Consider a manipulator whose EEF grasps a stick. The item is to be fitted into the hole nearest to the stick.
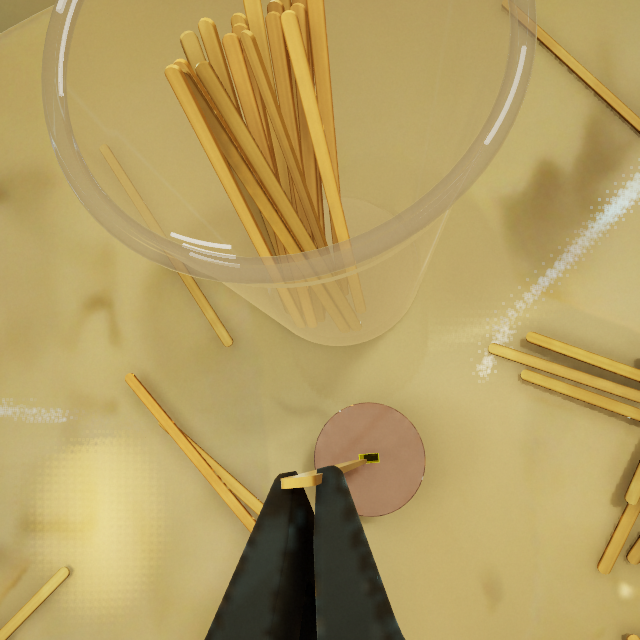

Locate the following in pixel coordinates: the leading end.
(360, 461)

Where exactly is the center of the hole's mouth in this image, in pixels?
(369, 458)

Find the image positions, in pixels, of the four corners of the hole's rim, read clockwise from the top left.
(359, 454), (377, 453), (378, 462), (360, 463)

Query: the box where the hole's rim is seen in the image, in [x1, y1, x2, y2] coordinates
[359, 453, 378, 463]

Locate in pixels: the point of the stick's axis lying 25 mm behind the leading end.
(355, 462)

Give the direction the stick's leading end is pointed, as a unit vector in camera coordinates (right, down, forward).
[0.13, 0.22, 0.97]

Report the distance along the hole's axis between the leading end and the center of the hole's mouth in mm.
Can't tell exactly from nearly end-on: roughly 0 to 7 mm. A look from the side would help.

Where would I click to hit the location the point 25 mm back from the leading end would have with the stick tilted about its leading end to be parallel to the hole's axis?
(356, 462)

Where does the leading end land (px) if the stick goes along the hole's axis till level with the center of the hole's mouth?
(360, 461)

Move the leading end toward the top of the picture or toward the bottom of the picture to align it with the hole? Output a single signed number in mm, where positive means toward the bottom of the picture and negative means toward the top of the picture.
-1.0

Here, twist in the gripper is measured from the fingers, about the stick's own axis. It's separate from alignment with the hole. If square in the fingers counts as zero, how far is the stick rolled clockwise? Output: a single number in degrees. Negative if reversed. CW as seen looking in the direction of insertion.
6

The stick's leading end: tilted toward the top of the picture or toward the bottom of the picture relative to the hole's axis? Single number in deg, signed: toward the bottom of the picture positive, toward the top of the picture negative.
0

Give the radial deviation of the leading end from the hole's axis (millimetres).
3.3
